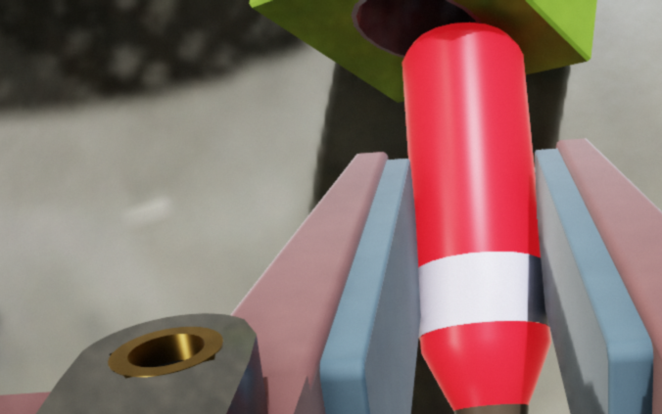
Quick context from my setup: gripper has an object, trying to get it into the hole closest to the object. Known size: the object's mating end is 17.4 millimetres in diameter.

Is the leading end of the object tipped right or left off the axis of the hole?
left
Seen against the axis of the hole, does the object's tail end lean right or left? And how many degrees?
right, 11°
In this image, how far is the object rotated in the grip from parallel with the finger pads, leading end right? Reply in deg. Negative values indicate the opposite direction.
-1
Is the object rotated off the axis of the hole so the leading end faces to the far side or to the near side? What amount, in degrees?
far side, 2°
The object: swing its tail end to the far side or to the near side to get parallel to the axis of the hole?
far side
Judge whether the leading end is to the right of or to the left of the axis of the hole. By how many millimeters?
right, 7 mm
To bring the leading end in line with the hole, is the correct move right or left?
left
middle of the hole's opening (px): (419, 28)
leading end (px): (461, 50)
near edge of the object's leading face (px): (467, 18)
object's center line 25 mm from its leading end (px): (475, 214)
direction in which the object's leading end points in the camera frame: [-0.08, -0.98, 0.20]
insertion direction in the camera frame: [0.12, -0.97, 0.19]
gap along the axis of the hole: 3 mm
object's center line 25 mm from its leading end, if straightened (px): (439, 214)
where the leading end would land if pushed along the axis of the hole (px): (464, 34)
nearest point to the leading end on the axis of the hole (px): (416, 45)
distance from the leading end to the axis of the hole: 7 mm
